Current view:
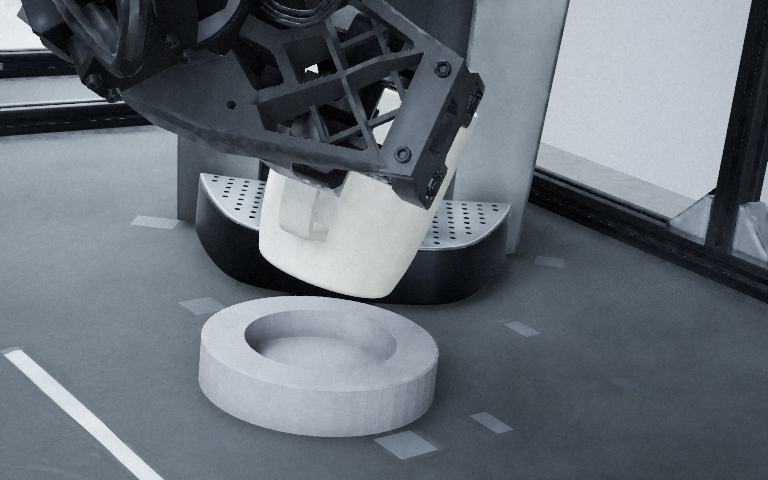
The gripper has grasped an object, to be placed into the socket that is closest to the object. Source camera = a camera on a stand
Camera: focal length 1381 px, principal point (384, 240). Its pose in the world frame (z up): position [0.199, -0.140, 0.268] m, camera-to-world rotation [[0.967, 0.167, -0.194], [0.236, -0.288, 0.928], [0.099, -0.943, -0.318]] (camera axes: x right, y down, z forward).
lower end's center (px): (323, 272)
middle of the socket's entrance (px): (320, 338)
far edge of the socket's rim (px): (323, 310)
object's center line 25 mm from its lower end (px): (342, 219)
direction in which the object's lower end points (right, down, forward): [-0.33, 0.92, 0.19]
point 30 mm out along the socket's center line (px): (326, 277)
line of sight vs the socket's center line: 67°
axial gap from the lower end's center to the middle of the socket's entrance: 39.4 mm
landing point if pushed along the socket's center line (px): (316, 355)
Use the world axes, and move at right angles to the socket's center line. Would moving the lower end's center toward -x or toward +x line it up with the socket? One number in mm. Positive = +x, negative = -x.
-3.5
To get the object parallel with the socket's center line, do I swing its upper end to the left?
yes
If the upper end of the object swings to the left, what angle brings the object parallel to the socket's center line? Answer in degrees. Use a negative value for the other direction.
14
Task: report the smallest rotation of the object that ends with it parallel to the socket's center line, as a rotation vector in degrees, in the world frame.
[10, -12, 0]
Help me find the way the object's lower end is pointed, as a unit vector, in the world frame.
[-0.20, -0.17, -0.96]
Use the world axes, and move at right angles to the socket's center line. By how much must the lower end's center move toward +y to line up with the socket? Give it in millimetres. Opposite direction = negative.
19.5
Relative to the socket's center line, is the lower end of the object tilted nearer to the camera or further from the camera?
nearer
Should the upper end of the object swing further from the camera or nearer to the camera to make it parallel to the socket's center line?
nearer
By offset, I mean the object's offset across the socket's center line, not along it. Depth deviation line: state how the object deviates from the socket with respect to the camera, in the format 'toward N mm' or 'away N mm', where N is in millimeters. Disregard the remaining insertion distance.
toward 19.7 mm
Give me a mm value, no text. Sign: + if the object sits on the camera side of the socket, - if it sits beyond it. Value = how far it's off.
19.7
